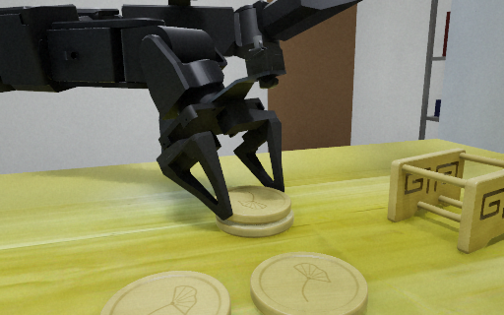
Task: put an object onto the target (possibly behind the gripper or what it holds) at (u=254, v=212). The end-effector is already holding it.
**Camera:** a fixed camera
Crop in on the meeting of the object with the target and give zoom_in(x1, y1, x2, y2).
zoom_in(170, 120, 340, 290)
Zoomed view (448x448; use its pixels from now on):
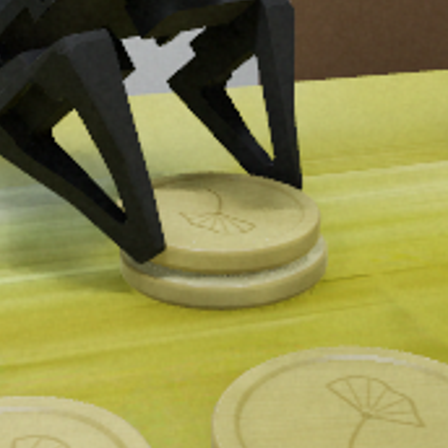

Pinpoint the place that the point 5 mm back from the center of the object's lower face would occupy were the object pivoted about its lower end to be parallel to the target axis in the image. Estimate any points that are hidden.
(216, 217)

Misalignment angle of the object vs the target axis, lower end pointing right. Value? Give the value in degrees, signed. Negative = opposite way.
-2.9

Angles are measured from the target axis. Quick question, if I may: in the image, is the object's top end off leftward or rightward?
It is off 2.9° rightward.

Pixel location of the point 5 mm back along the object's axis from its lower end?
(217, 217)

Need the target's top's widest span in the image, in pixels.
206

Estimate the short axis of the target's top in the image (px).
80

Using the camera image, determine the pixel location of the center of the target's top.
(223, 242)

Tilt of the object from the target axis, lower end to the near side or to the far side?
Far side

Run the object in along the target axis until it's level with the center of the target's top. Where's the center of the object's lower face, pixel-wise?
(217, 237)

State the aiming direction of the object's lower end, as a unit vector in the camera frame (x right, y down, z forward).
[-0.03, 0.96, 0.28]

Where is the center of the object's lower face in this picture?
(217, 229)

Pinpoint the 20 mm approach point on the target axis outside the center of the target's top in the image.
(222, 192)

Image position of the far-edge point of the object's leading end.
(216, 191)

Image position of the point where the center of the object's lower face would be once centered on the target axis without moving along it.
(223, 234)

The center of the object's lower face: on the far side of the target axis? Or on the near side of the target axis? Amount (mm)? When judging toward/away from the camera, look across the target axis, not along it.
Hard to tell from this view: somewhere between 2.0 mm to the far side and 13.0 mm to the far side. A closer look or another angle would help.
